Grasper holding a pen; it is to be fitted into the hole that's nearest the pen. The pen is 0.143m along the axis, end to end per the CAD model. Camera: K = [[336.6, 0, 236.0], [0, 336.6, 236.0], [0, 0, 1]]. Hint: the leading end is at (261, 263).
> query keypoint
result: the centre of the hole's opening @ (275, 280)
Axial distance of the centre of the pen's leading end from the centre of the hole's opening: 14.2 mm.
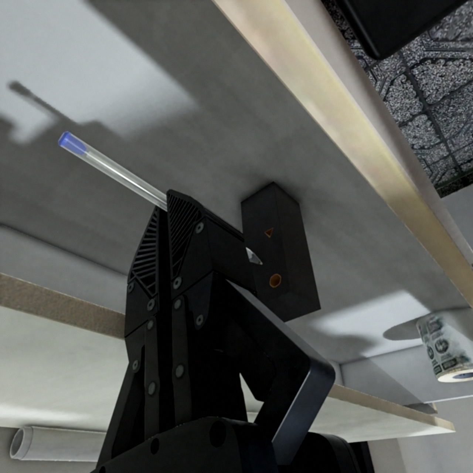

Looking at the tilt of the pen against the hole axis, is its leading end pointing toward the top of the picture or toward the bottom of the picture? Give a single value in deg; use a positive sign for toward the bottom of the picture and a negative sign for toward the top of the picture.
1

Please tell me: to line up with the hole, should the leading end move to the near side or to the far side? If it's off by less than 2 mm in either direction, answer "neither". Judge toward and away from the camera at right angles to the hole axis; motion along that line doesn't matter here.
near side

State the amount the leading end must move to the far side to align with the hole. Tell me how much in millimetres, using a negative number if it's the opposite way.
-5.5

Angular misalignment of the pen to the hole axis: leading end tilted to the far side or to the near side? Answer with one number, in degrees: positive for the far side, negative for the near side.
-2

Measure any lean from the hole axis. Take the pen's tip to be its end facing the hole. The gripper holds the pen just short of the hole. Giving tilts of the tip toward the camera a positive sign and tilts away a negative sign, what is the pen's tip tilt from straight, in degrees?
+2°

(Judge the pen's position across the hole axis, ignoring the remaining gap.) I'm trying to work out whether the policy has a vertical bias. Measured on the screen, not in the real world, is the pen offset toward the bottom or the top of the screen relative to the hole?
Top

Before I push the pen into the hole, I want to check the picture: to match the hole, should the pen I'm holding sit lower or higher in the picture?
lower

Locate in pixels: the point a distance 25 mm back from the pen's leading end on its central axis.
(237, 248)

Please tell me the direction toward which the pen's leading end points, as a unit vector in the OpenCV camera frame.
[0.68, 0.45, 0.59]

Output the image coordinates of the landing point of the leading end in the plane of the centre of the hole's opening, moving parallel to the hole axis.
(274, 271)

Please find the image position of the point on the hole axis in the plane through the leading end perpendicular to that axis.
(262, 273)
